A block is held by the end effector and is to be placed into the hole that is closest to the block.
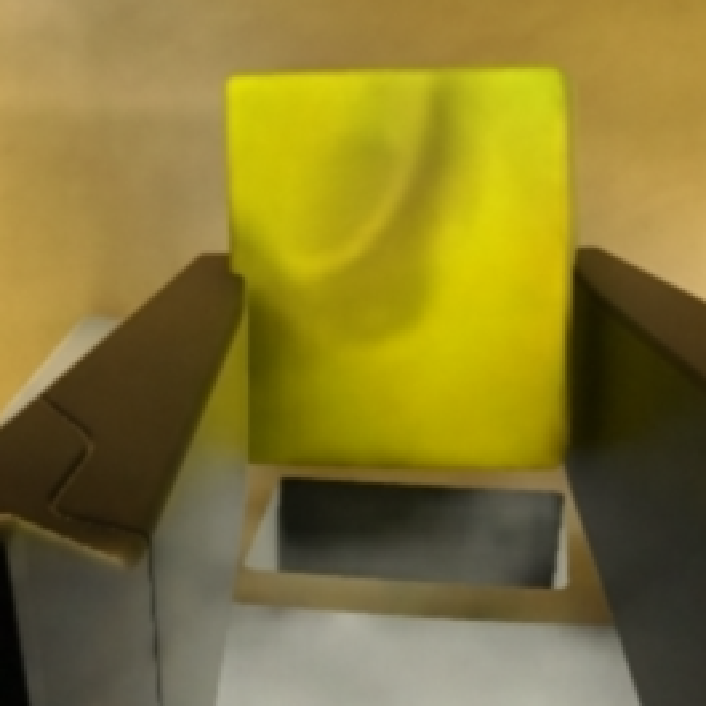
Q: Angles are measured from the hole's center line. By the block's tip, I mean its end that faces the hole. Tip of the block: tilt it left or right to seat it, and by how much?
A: Left by 3°

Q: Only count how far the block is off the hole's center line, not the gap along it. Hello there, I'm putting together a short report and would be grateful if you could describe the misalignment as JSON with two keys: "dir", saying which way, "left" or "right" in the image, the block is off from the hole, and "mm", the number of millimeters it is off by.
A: {"dir": "left", "mm": 0.6}

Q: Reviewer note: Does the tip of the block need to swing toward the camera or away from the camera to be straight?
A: The tip needs to swing 11° away from the camera.

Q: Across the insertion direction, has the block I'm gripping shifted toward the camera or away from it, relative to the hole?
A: It has shifted toward the camera.

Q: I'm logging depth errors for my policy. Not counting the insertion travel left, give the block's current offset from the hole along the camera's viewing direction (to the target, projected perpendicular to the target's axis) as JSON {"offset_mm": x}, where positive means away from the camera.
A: {"offset_mm": -4.0}

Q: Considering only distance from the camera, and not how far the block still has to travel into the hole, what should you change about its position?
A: Move it farther from the camera
